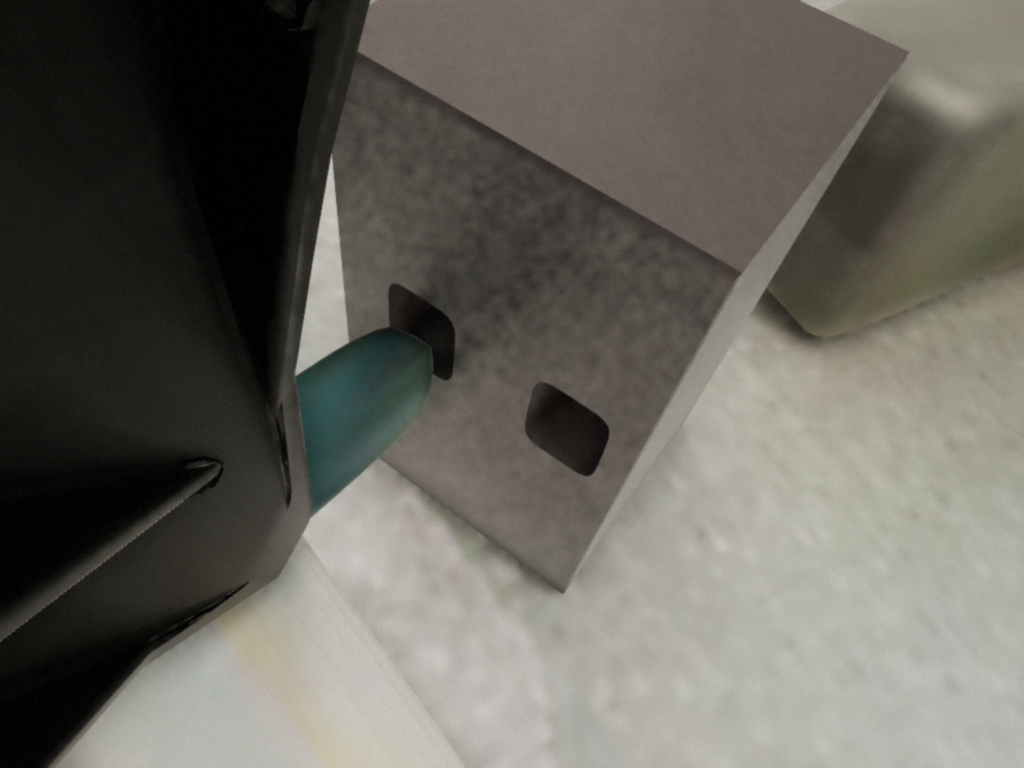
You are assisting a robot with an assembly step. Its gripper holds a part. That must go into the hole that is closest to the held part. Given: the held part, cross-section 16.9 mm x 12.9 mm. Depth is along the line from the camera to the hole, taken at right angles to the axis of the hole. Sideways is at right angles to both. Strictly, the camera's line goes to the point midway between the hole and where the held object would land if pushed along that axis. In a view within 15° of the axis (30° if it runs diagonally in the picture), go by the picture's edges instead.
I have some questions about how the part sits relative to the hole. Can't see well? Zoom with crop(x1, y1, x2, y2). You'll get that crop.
crop(150, 220, 490, 560)
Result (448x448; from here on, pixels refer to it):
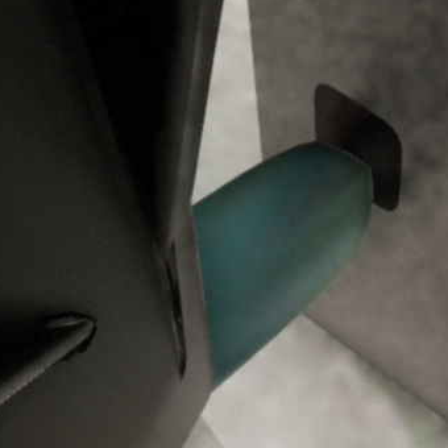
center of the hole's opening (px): (357, 150)
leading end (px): (352, 181)
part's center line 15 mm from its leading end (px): (271, 244)
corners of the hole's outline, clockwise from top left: (313, 73), (405, 134), (396, 219), (315, 163)
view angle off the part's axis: 54 degrees

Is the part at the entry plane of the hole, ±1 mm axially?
yes
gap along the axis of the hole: 0.6 mm
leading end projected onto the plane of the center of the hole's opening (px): (355, 177)
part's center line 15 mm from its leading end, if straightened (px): (272, 257)

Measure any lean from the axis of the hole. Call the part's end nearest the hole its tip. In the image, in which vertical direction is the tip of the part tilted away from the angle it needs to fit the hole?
Down

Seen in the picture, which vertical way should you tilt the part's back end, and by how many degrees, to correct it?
Down, 5°

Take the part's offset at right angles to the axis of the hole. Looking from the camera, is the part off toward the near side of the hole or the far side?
Far side

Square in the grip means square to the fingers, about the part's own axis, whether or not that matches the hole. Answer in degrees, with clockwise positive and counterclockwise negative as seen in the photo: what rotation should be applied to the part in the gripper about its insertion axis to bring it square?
+4°

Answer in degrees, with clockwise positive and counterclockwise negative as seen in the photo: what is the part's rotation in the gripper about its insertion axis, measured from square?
-4°

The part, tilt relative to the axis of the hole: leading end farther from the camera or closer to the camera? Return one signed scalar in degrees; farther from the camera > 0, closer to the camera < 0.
+9

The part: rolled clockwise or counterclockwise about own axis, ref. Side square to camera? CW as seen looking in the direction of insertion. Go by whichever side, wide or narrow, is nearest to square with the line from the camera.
counterclockwise

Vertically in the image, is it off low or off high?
Low

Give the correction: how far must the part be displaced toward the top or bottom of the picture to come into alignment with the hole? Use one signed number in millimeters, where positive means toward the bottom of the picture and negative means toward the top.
-2.4 mm

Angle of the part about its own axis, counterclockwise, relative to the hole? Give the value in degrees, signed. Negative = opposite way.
+7

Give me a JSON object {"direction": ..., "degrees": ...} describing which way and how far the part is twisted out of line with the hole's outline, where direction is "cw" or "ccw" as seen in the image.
{"direction": "ccw", "degrees": 7}
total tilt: 10 degrees
